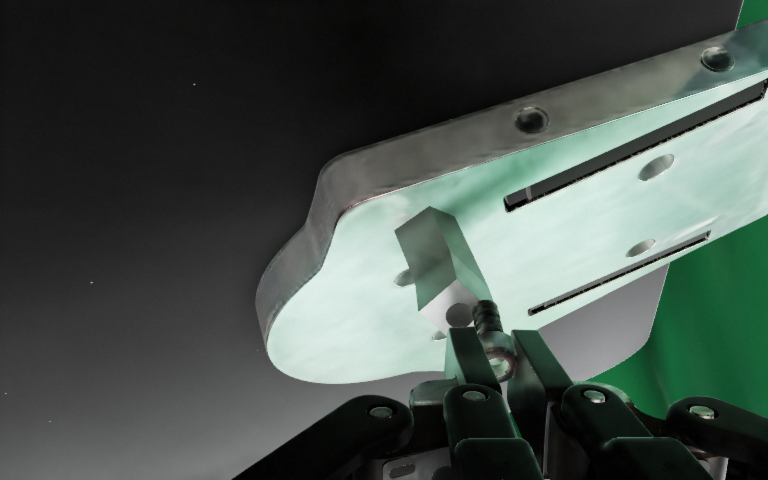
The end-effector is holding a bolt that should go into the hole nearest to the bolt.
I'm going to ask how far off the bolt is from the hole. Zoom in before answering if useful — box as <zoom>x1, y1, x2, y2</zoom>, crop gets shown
<zoom>440, 260, 560, 380</zoom>
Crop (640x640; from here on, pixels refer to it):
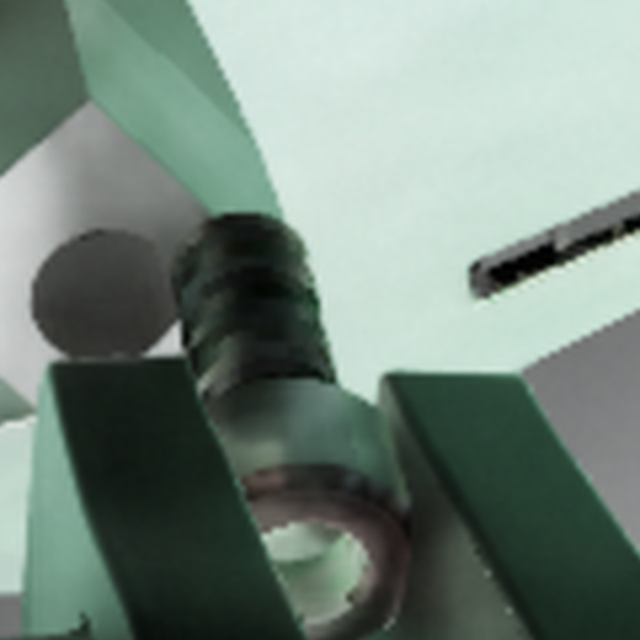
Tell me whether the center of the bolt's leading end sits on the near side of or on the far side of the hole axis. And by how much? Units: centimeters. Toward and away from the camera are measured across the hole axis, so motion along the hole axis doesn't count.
near side, 0.01 cm
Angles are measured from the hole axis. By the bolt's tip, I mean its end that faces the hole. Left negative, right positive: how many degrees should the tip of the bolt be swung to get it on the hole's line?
-3°
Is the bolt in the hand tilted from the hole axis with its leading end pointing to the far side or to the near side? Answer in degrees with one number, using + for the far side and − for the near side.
-8
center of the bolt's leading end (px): [240, 268]
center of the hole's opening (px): [106, 297]
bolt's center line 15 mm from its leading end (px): [276, 451]
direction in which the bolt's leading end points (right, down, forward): [0.02, -0.51, 0.86]
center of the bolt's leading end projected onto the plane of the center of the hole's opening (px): [237, 261]
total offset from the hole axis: 0.74 cm
